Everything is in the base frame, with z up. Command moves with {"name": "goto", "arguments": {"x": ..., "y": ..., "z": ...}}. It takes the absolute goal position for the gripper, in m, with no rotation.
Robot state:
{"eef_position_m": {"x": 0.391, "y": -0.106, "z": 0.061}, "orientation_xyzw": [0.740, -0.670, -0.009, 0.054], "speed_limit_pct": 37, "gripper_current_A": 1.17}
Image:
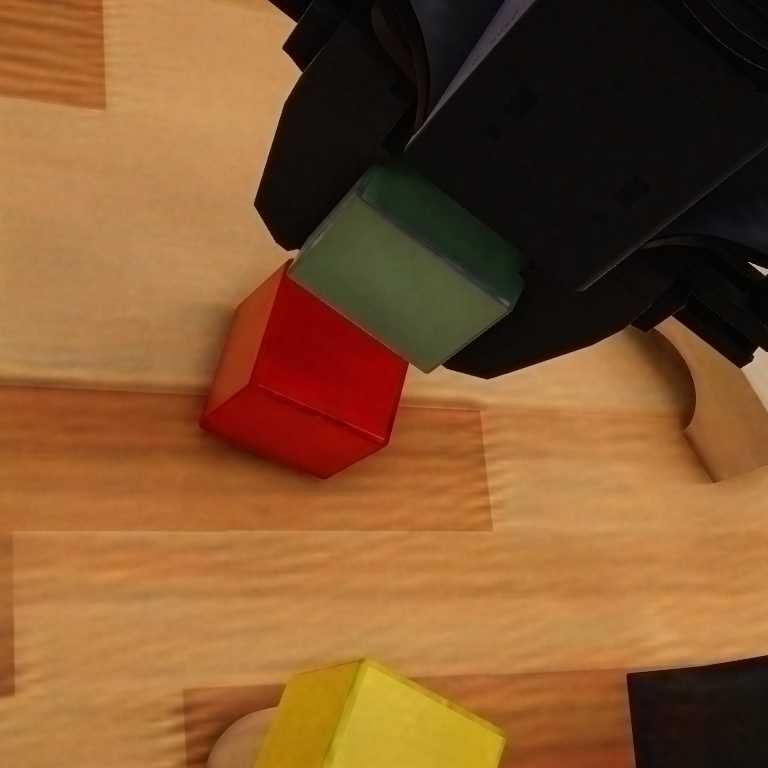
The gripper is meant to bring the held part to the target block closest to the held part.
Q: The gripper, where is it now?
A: {"x": 0.391, "y": -0.106, "z": 0.061}
